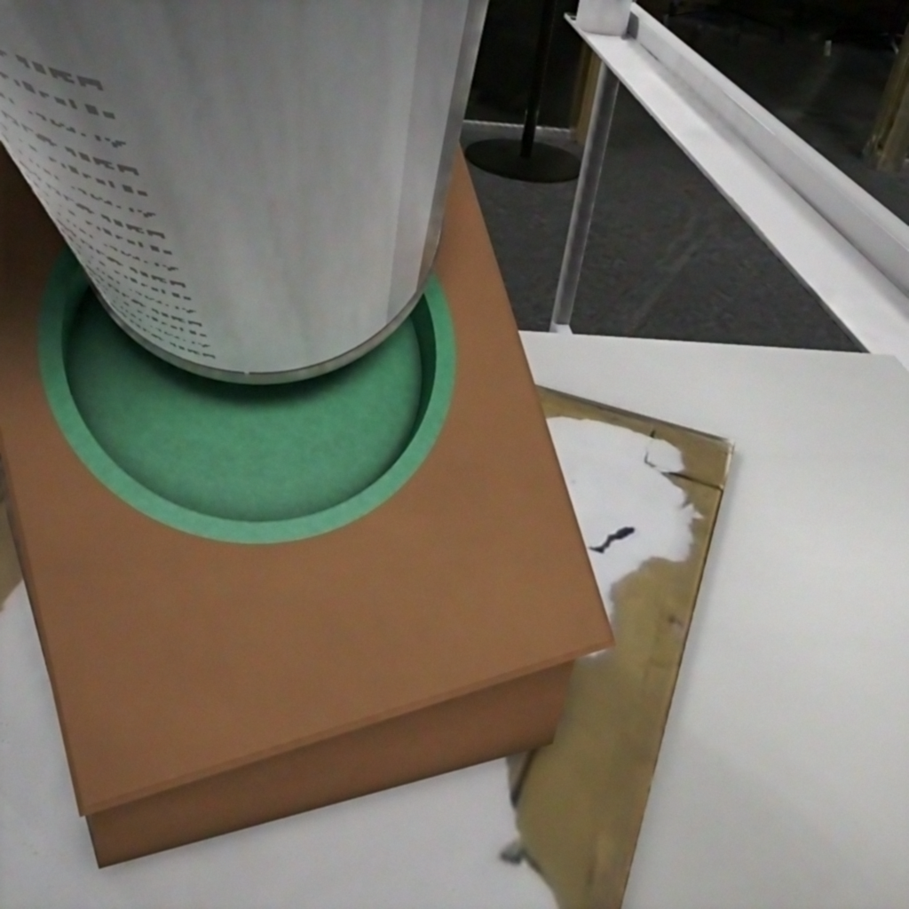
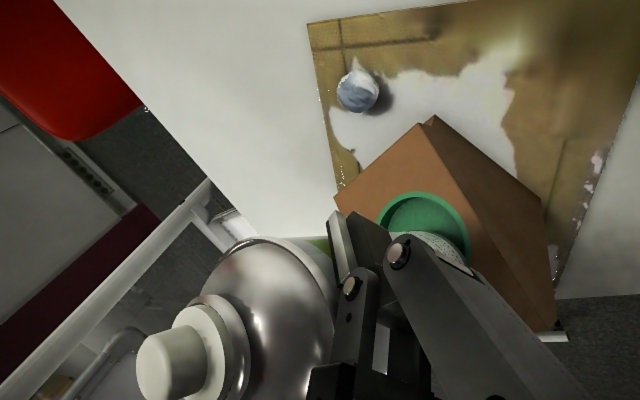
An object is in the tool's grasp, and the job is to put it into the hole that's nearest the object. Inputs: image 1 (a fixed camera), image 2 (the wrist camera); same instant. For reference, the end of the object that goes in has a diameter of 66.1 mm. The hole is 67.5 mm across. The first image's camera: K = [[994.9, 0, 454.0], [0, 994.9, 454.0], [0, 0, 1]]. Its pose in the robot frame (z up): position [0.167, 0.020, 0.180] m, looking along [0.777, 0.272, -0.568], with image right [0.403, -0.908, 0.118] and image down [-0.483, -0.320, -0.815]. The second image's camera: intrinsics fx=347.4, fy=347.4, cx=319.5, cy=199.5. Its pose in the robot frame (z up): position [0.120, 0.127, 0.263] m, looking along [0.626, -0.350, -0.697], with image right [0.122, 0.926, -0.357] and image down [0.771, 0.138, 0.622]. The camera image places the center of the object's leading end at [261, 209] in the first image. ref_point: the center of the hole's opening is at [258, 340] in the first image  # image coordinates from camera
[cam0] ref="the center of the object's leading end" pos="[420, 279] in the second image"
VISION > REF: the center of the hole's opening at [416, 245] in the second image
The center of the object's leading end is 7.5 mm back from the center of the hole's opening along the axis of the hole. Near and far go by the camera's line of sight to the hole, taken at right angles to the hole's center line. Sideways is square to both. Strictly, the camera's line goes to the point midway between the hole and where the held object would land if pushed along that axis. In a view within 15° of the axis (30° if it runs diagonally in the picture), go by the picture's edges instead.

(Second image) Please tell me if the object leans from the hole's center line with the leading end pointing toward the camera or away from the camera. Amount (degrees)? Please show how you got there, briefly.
If it were straight, the object would be seen about 33° from end-on
It's seen about 23° from end-on
Its rear end leans 33 - 23 = 10° toward the camera, so its leading end points away from the camera
Final answer: 10° away

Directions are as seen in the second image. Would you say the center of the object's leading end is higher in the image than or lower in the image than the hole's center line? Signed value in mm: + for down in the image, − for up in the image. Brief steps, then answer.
Leading end at [420, 279], hole at [416, 245]
Gap along the axis ≈ 7.5 mm
Pushed straight in, it lands at [426, 277]
Its miss has a component of 33.5 px down in the image
Scale that way ≈ 1.49 px/mm
Offset = 33.5 / 1.49 = 22.5 mm
Final answer: +22.5

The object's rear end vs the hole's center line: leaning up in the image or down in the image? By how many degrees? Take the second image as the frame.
1° up
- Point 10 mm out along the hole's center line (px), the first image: [262, 320]
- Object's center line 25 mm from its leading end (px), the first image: [248, 137]
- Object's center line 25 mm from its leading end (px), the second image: [404, 284]
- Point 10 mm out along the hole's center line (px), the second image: [409, 246]
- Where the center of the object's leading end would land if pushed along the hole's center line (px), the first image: [258, 227]

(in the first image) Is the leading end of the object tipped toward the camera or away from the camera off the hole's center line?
Away

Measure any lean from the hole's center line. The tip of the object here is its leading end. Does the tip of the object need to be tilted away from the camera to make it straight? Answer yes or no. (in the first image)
no
